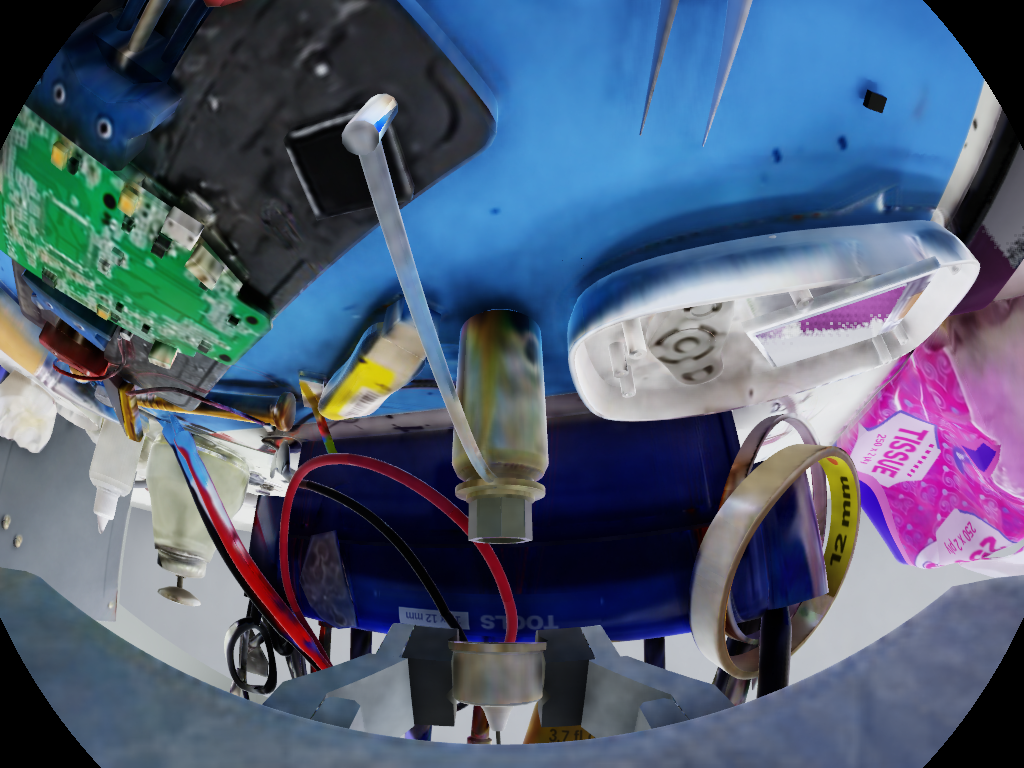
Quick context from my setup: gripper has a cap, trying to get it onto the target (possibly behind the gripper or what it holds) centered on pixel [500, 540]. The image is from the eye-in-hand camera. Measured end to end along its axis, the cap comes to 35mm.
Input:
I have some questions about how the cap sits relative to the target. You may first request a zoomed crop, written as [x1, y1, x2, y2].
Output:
[300, 438, 630, 768]
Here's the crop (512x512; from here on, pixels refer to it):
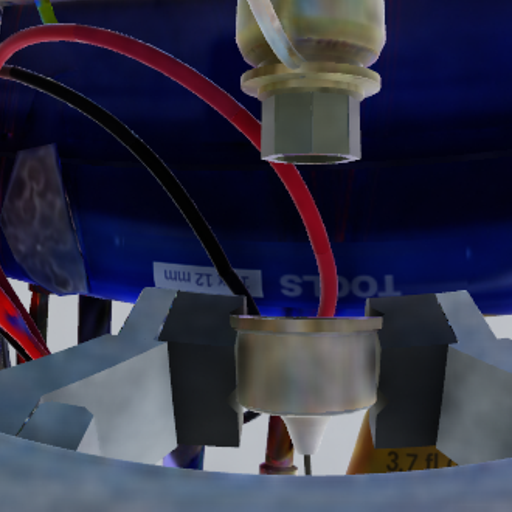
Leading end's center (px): (306, 318)
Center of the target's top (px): (311, 159)
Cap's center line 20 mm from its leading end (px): (306, 458)
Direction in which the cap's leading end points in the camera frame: [-0.01, -0.80, 0.60]
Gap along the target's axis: 22.3 mm
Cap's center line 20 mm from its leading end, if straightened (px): (308, 452)
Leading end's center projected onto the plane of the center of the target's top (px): (305, 157)
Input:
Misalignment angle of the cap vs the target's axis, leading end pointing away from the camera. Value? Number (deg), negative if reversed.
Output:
7
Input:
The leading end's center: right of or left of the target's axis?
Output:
Left
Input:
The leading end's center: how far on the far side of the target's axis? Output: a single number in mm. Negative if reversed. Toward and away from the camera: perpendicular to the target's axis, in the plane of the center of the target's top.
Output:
-1.9
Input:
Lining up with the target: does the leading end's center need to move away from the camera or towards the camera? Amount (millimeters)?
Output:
Away, 1.9 mm
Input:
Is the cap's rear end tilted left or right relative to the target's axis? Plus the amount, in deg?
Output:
Left, 1°
